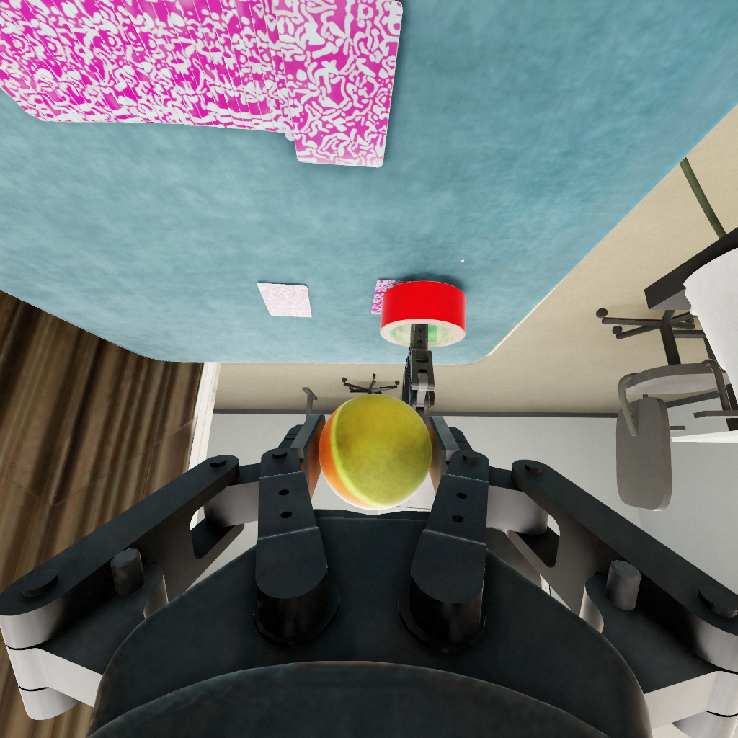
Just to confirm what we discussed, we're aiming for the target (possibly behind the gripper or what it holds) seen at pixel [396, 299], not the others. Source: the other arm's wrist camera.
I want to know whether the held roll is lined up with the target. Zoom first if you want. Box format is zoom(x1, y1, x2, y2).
zoom(330, 200, 550, 420)
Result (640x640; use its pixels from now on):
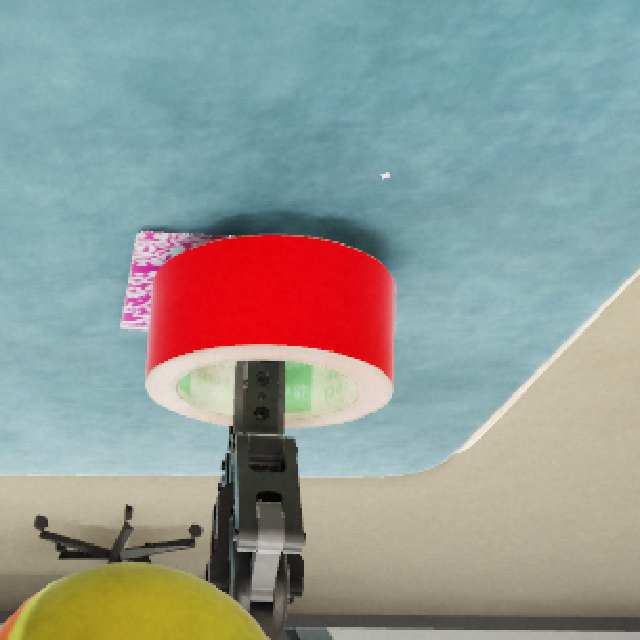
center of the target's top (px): [194, 288]
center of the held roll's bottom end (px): [271, 291]
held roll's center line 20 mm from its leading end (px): [269, 335]
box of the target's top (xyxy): [121, 231, 283, 334]
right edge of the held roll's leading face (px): [394, 293]
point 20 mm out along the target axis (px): [195, 330]
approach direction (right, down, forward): [0.02, -0.96, 0.28]
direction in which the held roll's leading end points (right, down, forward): [0.08, -0.97, 0.23]
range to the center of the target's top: 43.7 cm
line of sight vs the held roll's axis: 65.1°
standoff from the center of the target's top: 7 mm
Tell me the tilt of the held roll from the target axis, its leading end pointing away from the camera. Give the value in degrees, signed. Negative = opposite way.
-2.7
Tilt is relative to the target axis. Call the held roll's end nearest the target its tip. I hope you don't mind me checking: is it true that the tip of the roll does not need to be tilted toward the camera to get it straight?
Yes
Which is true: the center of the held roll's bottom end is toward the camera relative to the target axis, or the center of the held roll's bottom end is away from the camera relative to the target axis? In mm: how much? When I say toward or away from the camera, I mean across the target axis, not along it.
8 mm toward
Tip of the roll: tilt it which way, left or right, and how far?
3.9° to the left
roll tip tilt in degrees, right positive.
3.9
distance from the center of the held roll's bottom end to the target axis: 33 mm
